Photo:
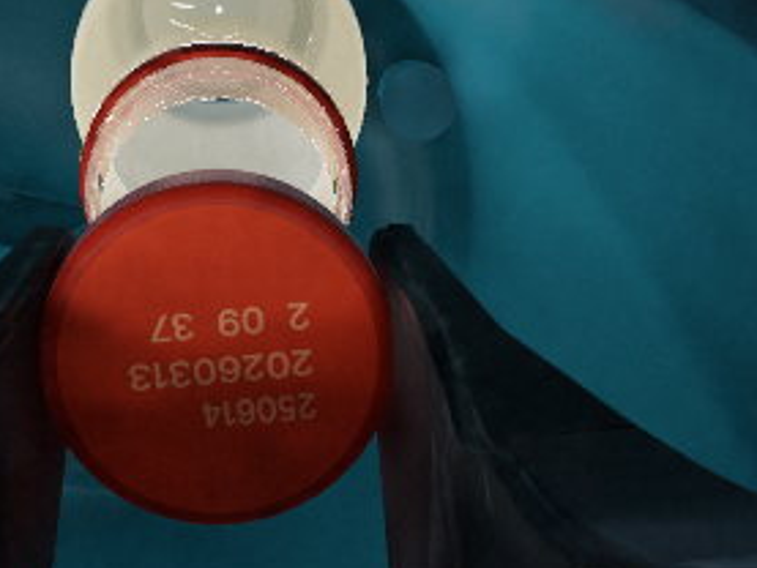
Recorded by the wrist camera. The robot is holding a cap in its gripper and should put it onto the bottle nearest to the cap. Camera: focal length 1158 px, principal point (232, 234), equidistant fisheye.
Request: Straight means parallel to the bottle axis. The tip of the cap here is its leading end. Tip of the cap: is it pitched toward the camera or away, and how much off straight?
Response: Away, 12°
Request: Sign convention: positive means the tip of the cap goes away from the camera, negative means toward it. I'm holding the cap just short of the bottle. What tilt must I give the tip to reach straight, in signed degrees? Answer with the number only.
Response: -12
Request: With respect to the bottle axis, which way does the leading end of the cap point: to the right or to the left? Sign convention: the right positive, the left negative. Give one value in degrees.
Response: 0
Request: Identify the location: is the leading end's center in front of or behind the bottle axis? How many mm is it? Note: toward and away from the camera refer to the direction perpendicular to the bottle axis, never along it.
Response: 6.0 mm behind
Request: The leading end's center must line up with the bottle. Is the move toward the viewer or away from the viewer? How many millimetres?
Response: 6.0 mm toward
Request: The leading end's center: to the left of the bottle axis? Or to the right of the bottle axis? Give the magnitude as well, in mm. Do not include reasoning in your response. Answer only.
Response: 0.1 mm left
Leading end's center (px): (217, 337)
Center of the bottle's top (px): (217, 211)
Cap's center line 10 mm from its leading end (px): (217, 360)
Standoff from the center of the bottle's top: 26.0 mm
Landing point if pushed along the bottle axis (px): (217, 252)
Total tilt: 12°
